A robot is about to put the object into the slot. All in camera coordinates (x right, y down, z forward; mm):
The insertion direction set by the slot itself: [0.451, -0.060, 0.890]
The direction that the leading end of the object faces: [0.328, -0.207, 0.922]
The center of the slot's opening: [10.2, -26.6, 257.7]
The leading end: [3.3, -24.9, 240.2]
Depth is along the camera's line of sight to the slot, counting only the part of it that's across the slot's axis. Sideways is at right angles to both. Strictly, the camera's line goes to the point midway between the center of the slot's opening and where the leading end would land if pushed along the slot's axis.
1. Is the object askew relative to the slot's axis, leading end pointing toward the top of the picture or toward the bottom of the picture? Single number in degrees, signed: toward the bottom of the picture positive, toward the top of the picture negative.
-8

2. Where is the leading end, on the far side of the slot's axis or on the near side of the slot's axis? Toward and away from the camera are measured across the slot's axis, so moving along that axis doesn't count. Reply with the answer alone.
near side

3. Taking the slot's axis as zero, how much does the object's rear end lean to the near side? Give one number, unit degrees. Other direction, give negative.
8
